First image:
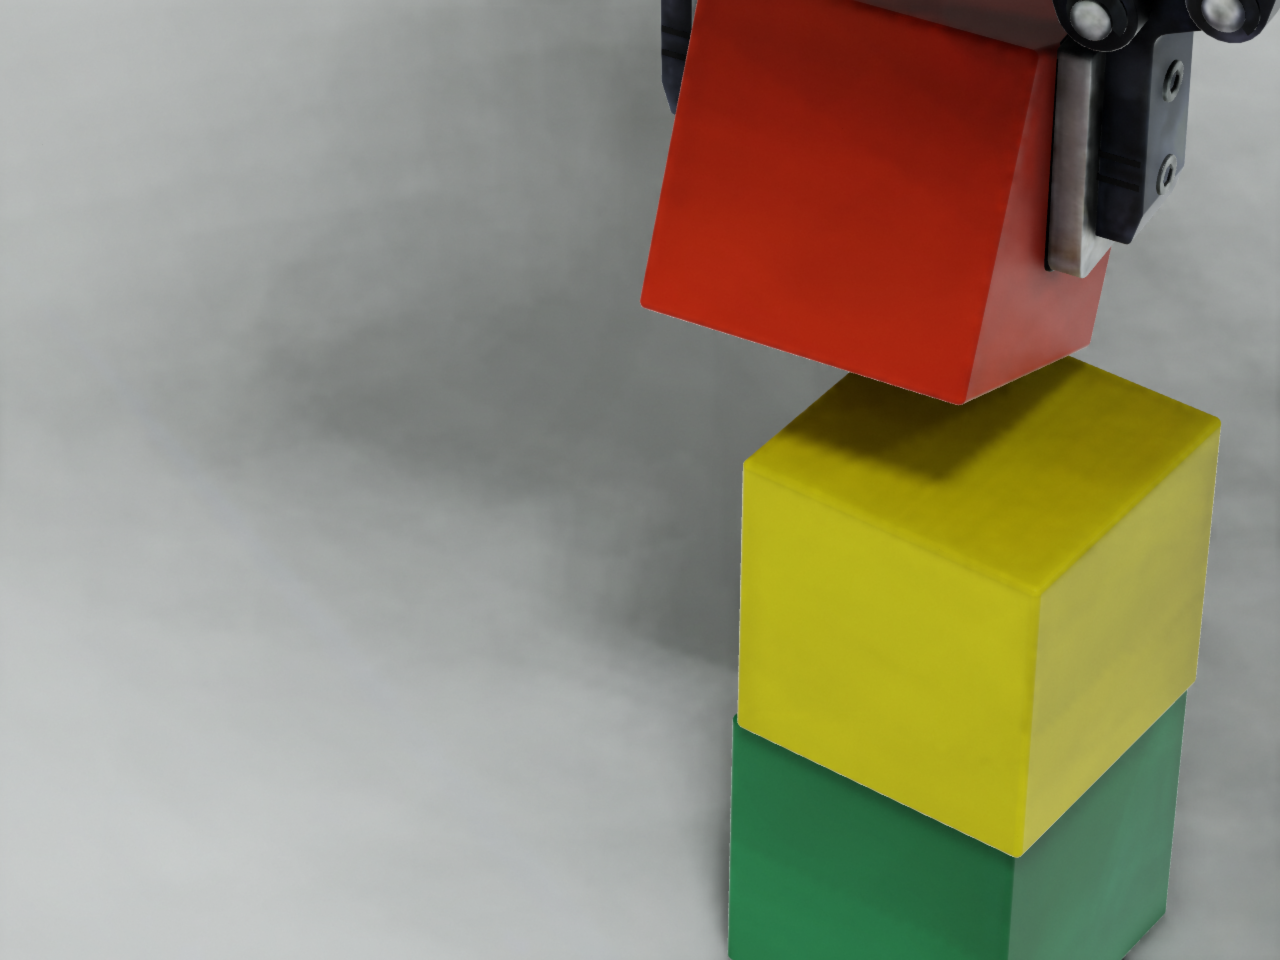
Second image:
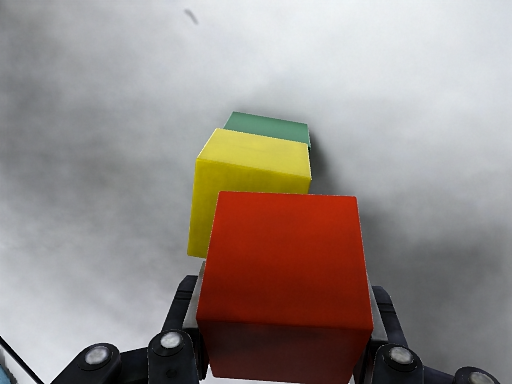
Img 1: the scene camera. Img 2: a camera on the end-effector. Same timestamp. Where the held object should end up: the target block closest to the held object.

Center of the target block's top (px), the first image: (983, 438)
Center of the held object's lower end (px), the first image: (867, 328)
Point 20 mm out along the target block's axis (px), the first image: (990, 323)
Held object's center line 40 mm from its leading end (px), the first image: (924, 52)
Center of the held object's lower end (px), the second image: (284, 233)
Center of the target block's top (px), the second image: (245, 219)
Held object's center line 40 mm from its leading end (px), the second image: (281, 329)
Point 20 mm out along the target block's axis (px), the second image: (240, 243)
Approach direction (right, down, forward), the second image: [0.08, -0.41, 0.91]
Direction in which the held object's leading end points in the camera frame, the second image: [0.07, -0.73, 0.68]
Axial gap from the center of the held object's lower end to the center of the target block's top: 14.6 mm
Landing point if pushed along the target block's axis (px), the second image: (285, 216)
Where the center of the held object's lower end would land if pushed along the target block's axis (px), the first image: (864, 412)

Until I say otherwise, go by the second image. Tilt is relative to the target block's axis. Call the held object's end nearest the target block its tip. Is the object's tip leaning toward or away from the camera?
It's leaning toward the camera.

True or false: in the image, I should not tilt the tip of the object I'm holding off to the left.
True

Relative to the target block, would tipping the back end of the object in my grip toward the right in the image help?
No

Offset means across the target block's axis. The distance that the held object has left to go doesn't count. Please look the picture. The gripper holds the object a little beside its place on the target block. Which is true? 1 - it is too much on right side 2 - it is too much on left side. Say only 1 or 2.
1

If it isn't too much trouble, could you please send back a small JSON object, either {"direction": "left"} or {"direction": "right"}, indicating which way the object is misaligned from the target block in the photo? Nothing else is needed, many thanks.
{"direction": "right"}

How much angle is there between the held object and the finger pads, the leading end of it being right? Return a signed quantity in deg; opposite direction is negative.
0

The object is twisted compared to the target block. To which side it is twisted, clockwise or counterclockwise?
Counterclockwise

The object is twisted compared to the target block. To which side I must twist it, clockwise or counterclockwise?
Clockwise

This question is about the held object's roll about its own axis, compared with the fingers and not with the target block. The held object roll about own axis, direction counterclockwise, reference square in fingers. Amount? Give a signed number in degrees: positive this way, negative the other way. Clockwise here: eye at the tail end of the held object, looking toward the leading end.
1

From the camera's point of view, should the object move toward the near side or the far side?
Toward the far side.

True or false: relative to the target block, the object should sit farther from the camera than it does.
True
